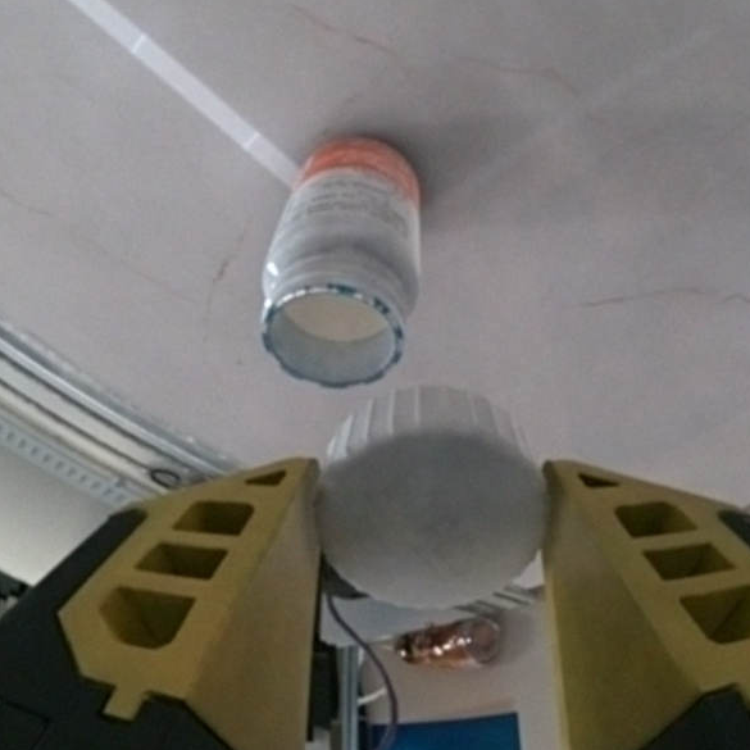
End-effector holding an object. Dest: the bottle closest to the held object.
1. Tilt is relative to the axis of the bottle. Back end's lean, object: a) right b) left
b
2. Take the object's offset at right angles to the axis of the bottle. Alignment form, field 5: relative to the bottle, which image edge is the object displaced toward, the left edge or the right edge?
Right edge
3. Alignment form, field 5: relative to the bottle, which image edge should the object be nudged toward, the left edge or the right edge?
Left edge
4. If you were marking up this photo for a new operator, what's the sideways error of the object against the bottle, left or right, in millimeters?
Right, 23 mm
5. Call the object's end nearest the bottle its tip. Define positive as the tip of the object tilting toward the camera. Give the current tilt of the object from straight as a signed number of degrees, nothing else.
-27
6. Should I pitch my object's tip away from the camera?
No.
